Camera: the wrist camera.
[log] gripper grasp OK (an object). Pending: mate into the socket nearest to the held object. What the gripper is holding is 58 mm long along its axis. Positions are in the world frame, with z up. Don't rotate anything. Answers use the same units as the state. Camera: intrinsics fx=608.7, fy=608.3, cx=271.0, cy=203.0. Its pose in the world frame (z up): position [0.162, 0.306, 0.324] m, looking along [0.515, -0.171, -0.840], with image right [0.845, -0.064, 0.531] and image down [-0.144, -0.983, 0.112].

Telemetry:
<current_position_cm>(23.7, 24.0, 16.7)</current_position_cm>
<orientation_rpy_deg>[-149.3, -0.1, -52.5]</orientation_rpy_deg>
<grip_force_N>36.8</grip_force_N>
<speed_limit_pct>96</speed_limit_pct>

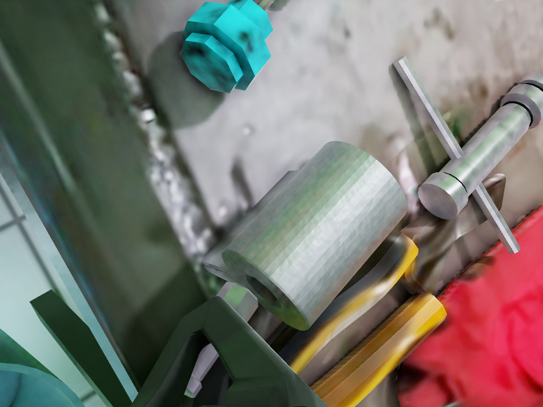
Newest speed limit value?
96%
